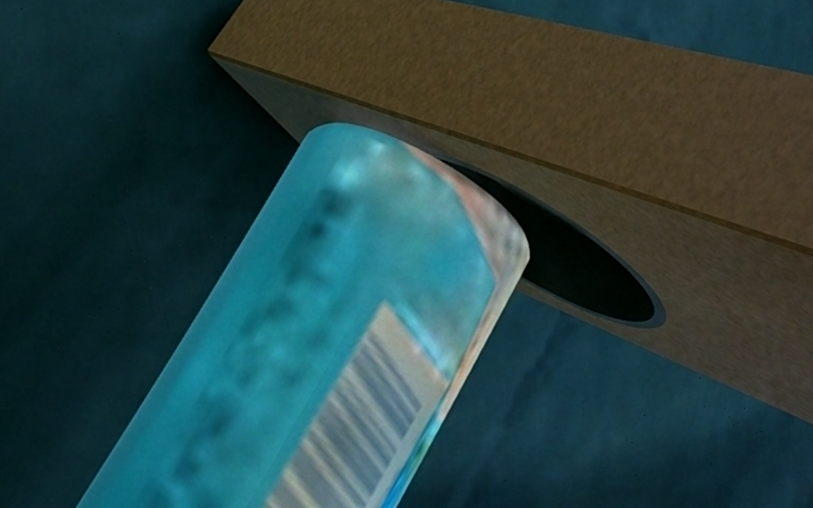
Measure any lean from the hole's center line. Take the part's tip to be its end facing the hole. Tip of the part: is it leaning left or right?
Left.
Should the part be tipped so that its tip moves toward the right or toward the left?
Its tip should move toward the right.
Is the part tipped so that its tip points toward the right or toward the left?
Its tip points toward the left.
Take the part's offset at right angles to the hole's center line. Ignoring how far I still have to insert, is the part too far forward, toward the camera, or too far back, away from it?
It's too far forward.
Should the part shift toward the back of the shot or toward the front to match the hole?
Toward the back
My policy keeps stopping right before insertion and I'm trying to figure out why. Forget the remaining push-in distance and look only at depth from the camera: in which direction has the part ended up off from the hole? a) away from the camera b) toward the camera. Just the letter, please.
b
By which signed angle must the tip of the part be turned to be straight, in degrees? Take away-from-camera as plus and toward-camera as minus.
-2°
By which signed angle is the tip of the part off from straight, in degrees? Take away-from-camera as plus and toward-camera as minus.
+2°
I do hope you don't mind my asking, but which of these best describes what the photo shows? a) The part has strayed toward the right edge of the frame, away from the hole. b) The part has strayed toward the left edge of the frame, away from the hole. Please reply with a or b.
b
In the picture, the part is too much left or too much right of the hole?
Too much left
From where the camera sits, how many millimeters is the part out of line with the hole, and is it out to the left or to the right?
20 mm, to the left
